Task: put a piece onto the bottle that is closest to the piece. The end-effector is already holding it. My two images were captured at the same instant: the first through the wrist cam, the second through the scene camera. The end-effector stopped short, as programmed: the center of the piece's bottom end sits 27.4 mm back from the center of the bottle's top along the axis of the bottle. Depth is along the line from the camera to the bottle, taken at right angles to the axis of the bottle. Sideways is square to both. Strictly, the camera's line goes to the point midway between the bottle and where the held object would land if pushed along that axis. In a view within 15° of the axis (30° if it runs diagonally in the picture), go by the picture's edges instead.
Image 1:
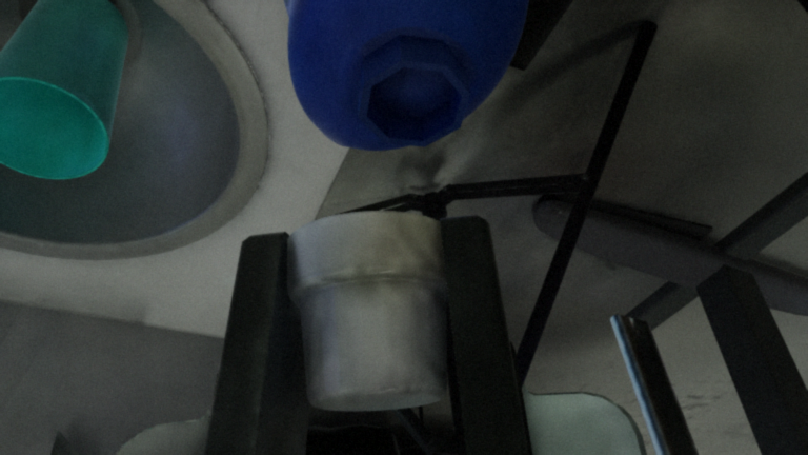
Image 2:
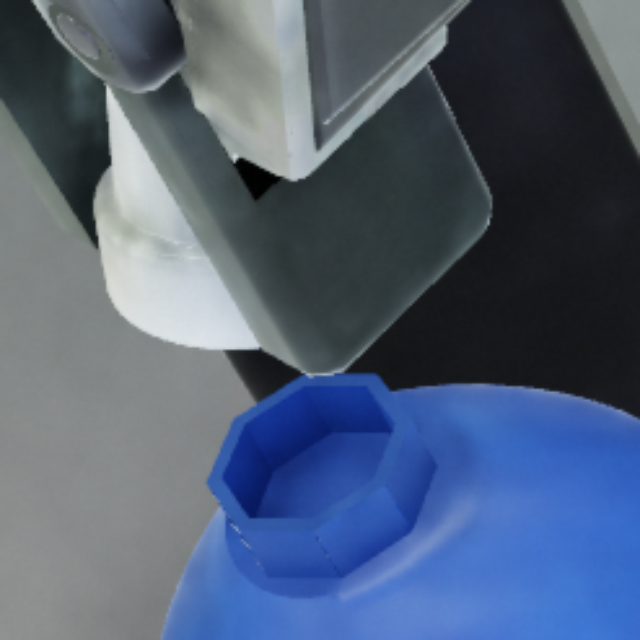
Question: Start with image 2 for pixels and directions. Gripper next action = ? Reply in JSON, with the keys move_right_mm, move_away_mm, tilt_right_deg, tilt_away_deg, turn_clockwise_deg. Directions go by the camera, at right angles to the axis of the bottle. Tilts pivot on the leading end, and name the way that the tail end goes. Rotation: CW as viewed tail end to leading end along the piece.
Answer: {"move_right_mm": -4.3, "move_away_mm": 7.4, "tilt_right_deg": -20, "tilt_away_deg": -5, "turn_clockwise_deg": 0}

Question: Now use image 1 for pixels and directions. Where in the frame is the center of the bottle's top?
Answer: (414, 106)

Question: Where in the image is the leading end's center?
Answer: (370, 240)

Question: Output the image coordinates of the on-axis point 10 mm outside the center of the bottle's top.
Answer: (418, 146)

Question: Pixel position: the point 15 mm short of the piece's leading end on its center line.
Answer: (375, 340)

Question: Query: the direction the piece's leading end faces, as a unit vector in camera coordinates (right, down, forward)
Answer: [-0.06, -0.94, 0.35]

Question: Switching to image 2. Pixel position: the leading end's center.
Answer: (255, 270)

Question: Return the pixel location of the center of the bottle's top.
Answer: (307, 450)

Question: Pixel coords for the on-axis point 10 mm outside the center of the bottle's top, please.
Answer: (263, 379)

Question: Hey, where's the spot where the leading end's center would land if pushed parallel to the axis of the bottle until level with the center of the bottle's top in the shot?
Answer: (378, 474)

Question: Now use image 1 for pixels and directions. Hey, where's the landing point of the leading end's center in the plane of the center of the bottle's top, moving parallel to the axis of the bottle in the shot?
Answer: (366, 119)

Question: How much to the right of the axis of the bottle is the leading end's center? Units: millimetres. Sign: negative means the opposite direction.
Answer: -8.3

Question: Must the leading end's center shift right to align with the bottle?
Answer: Yes
